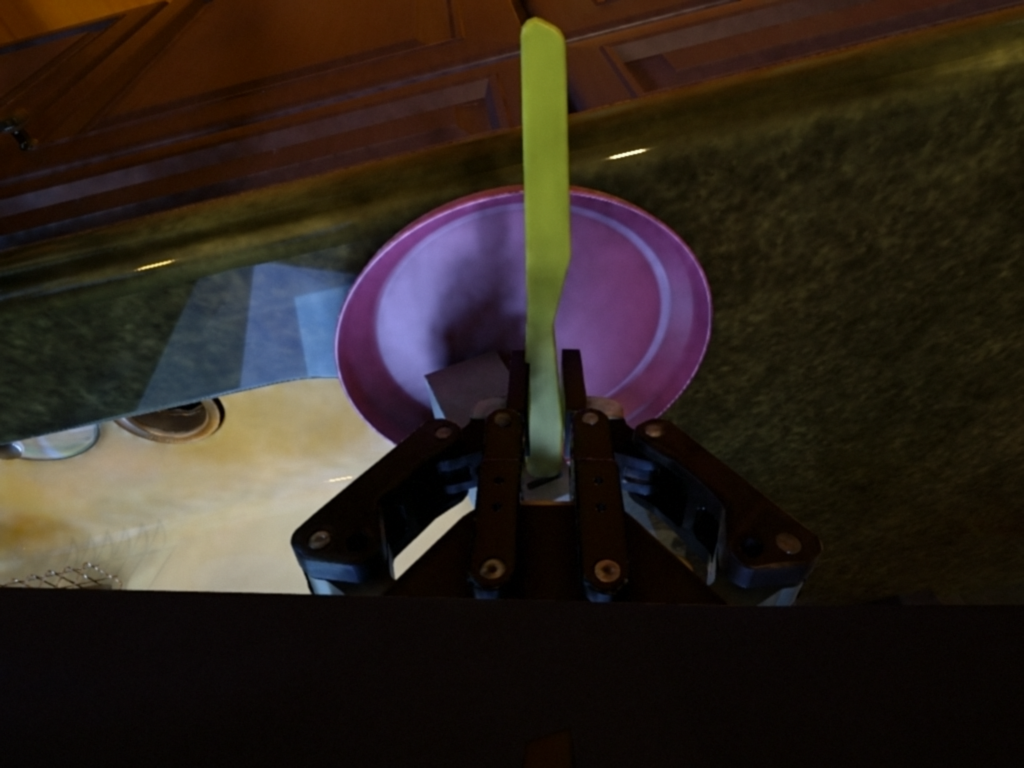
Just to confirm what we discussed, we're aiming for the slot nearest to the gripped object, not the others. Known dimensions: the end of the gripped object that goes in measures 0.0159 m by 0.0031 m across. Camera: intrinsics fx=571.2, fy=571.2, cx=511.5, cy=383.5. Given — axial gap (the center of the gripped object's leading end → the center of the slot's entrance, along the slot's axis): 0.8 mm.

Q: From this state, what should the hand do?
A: Tilt the gripped object's rear end 7 degrees toward the camera, pivoting on its leading end. Turn it 24 degrees counterclockwise, as seen from its rear end. Shift the gripped object 1.7 mm toward the camera. Then guide it straight in.
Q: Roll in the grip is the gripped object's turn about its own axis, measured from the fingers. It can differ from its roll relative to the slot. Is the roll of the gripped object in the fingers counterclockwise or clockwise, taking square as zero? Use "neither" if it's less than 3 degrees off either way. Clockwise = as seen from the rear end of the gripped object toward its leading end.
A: neither
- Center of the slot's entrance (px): [544, 480]
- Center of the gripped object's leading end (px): [544, 475]
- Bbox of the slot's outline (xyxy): [525, 469, 564, 490]
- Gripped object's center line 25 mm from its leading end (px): [543, 434]
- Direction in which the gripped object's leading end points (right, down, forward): [0.05, 0.76, 0.64]
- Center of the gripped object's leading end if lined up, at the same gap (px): [544, 479]
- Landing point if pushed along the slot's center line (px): [544, 476]
